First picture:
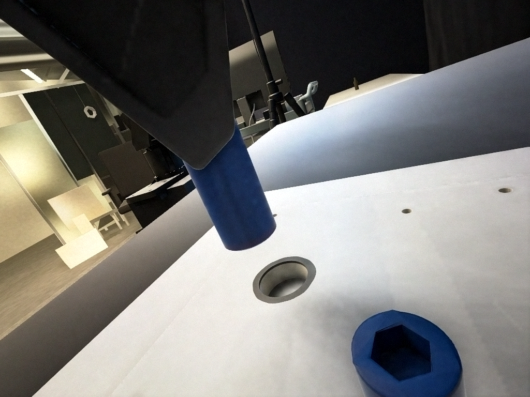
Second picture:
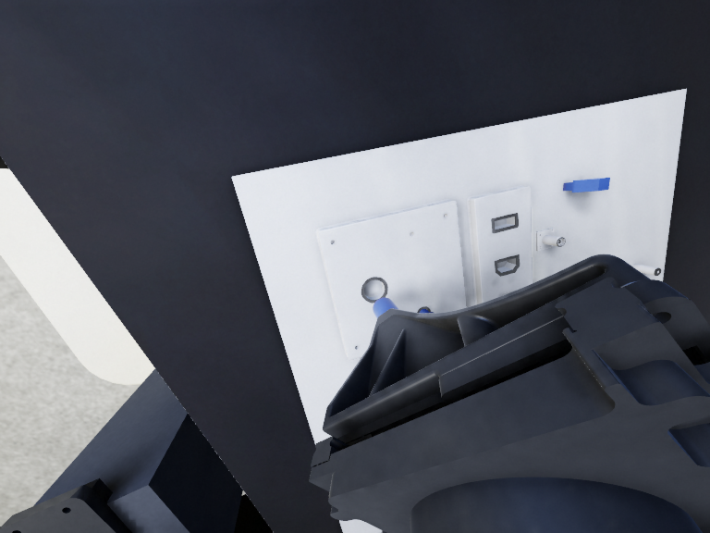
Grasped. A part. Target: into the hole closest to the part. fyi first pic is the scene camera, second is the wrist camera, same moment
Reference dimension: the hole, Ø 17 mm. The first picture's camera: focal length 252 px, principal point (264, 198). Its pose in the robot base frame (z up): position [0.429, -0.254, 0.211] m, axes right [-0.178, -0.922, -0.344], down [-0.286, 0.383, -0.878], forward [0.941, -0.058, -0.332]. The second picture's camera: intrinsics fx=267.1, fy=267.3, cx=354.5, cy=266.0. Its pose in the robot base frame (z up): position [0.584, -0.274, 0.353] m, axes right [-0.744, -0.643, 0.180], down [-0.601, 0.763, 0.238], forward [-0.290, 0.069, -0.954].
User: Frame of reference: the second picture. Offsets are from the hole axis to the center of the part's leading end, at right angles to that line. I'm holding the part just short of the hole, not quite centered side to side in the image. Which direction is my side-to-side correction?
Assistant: Leftward.

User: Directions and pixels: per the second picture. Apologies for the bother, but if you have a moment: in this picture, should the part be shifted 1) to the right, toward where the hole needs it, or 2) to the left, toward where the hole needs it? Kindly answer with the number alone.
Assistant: 2

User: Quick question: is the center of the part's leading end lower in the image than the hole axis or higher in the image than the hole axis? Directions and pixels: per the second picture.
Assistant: Lower

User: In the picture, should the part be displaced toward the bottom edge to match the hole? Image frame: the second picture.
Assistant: No
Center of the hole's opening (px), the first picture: (282, 277)
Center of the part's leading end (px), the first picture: (250, 235)
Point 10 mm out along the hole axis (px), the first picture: (272, 253)
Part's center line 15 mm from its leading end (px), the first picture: (230, 188)
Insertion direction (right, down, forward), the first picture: [0.34, 0.88, 0.33]
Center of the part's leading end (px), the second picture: (383, 307)
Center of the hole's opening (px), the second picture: (374, 290)
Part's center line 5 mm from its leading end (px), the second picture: (385, 310)
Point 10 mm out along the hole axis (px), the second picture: (377, 294)
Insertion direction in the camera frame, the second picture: [-0.18, -0.24, 0.95]
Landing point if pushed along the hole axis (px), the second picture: (375, 297)
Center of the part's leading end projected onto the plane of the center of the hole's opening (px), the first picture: (275, 291)

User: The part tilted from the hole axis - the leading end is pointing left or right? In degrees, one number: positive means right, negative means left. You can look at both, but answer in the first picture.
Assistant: 0

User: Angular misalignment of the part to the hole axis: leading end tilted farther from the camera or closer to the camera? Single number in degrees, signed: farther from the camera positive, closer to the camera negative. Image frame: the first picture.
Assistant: -1
